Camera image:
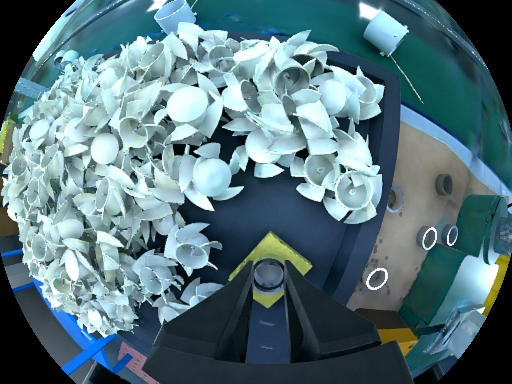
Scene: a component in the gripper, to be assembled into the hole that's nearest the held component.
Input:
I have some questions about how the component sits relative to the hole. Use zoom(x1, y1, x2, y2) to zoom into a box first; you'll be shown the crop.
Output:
zoom(210, 210, 310, 310)
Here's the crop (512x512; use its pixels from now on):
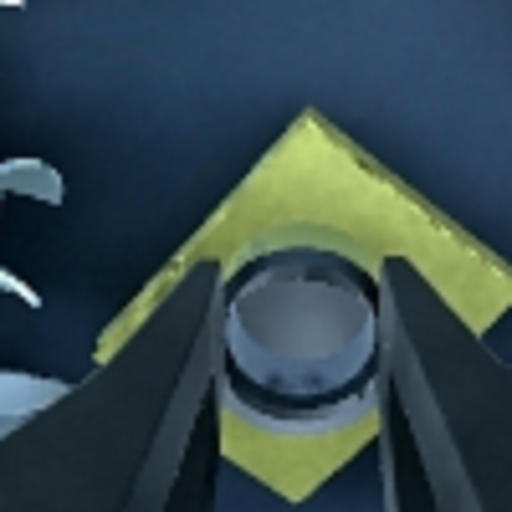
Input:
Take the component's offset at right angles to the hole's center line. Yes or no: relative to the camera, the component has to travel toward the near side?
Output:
No
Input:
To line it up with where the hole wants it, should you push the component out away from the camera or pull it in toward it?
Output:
Push out
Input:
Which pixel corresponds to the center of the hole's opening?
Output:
[299, 353]
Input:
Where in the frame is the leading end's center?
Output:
[303, 300]
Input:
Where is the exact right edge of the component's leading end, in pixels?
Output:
[386, 307]
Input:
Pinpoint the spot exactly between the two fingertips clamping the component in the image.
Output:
[301, 295]
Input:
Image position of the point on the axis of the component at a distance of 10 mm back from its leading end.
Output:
[301, 327]
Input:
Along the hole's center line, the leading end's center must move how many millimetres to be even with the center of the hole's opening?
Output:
6.1 mm
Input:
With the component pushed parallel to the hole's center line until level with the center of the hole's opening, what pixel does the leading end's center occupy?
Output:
[305, 283]
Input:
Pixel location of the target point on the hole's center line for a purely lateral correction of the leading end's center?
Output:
[296, 372]
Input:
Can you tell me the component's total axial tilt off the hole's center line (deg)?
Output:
3.7
